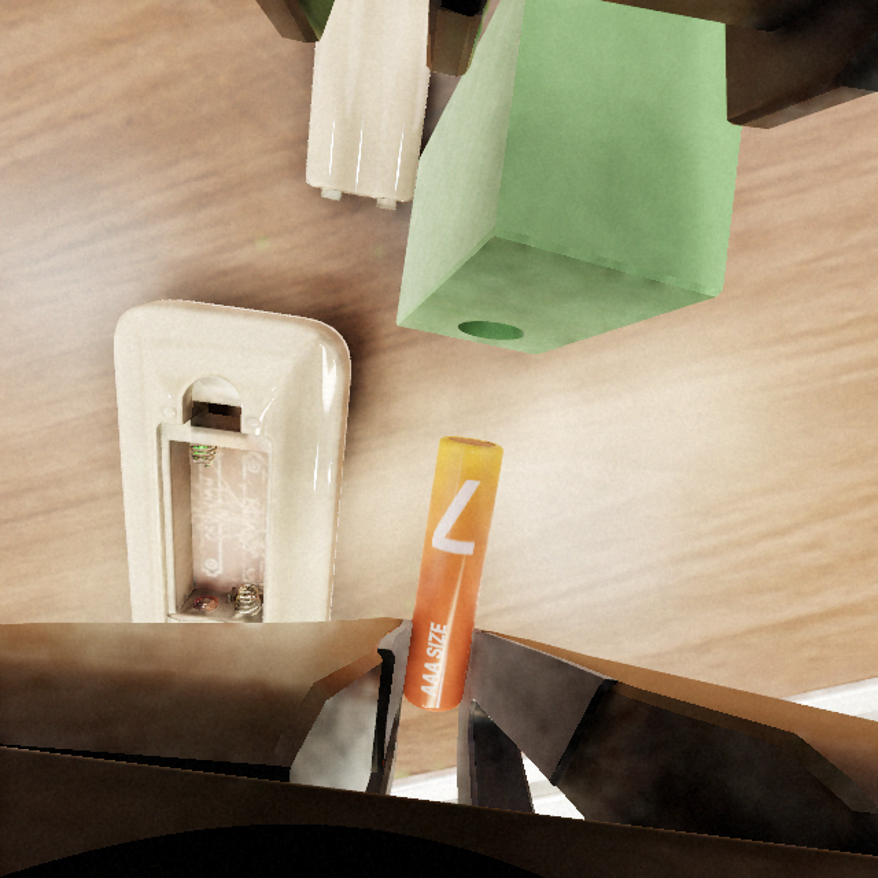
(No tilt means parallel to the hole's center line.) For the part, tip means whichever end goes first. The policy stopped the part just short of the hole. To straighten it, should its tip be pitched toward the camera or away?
Its tip should be pitched away from the camera.
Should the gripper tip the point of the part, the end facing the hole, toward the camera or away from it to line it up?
Away from it
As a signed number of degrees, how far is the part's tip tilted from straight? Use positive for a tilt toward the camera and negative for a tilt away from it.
+10°
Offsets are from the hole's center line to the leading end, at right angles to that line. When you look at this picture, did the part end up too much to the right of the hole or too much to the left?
left
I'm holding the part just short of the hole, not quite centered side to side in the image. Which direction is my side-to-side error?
Leftward.
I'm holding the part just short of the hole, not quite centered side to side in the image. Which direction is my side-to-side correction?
Rightward.
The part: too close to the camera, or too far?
Too close
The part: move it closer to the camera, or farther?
Farther
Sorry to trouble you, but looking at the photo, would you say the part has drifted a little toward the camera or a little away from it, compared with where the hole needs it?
toward
